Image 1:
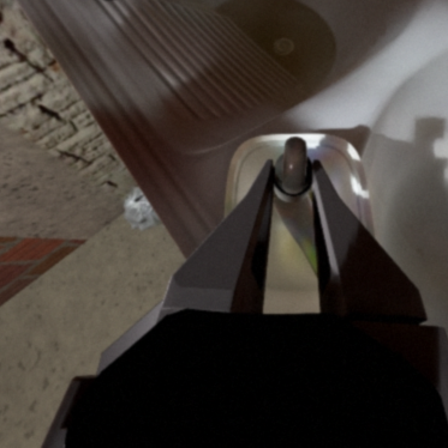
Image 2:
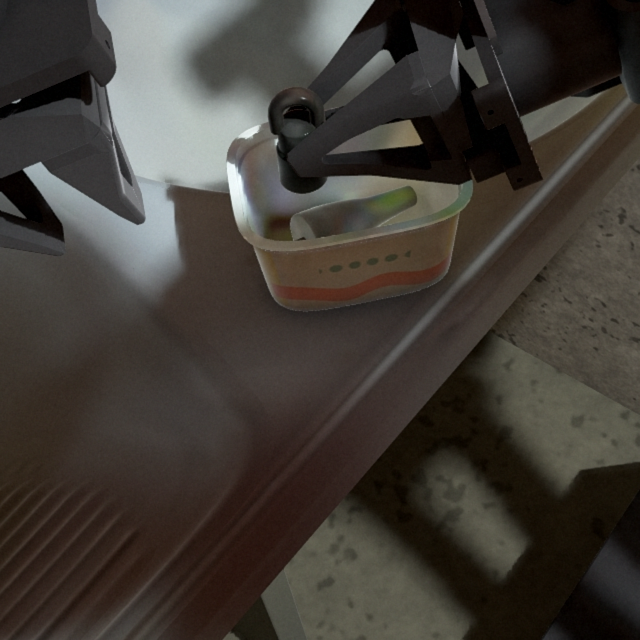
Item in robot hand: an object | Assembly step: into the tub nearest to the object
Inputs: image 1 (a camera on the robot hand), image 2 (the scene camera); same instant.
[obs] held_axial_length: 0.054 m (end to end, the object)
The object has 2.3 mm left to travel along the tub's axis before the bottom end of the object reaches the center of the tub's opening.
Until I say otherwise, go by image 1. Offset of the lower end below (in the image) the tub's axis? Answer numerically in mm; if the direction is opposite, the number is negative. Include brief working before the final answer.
Lower end at (292, 184), tub at (297, 219)
Gap along the axis ≈ 2.3 mm
Pushed straight in, it lands at (291, 185)
Its miss has a component of 33.8 px toward the top of the picture
Scale that way ≈ 1.6 px/mm
Offset = 33.8 / 1.6 = 21.1 mm
Final answer: -21.1

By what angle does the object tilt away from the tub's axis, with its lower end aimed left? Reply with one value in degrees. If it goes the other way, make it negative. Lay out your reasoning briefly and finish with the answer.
Lower end at (292, 184)
50 mm back along its center line: (295, 156)
If it were straight, that would be at (295, 155)
The difference has a component of 0.6 px left
At about 2.33 px/mm, that's 0.6 / 2.33 = 0.3 mm
Its rear end leans asin(0.3 / 50) = 0° that way
Final answer: 0

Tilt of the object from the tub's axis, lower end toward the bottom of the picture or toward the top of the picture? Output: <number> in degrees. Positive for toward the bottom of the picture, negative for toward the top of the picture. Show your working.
Lower end at (292, 184)
50 mm back along its center line: (295, 156)
If it were straight, that would be at (295, 155)
The difference has a component of 1.6 px toward the bottom of the picture
At about 2.16 px/mm, that's 1.6 / 2.16 = 0.7 mm
Its rear end leans asin(0.7 / 50) = 1° that way, so its lower end points toward the top of the picture
Final answer: -1

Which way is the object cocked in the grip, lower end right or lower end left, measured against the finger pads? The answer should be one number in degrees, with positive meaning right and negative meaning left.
-2
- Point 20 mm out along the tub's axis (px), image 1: (299, 214)
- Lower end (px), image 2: (303, 177)
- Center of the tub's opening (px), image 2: (346, 168)
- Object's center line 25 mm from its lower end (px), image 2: (299, 138)
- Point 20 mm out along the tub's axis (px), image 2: (343, 138)
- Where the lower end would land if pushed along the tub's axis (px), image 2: (304, 180)

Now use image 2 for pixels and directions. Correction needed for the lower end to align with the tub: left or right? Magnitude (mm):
Right, 20.8 mm

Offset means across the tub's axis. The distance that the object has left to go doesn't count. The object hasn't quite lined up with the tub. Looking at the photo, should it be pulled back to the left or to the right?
It should be pulled back to the right.

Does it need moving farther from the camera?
Yes.

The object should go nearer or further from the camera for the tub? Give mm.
Further, 4.7 mm.
